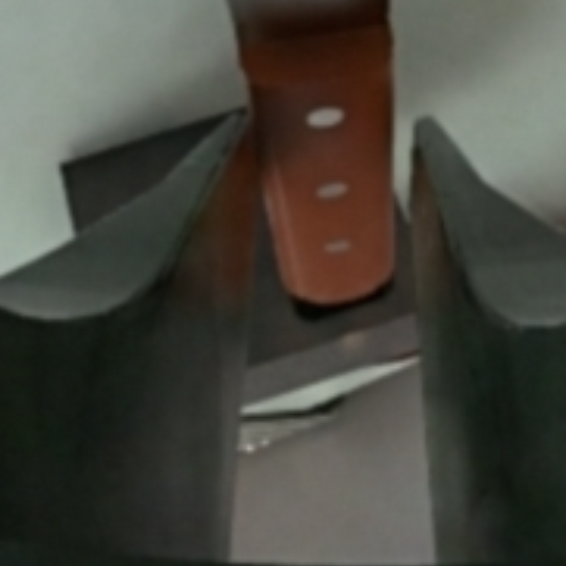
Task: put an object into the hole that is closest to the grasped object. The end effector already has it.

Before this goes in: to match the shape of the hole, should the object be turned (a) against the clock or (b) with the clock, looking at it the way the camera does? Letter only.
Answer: a
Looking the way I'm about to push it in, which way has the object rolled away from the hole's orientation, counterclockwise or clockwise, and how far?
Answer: Clockwise, 9°.
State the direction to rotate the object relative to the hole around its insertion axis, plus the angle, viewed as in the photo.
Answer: counterclockwise, 9°
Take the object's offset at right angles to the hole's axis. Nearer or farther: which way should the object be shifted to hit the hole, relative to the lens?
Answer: Farther
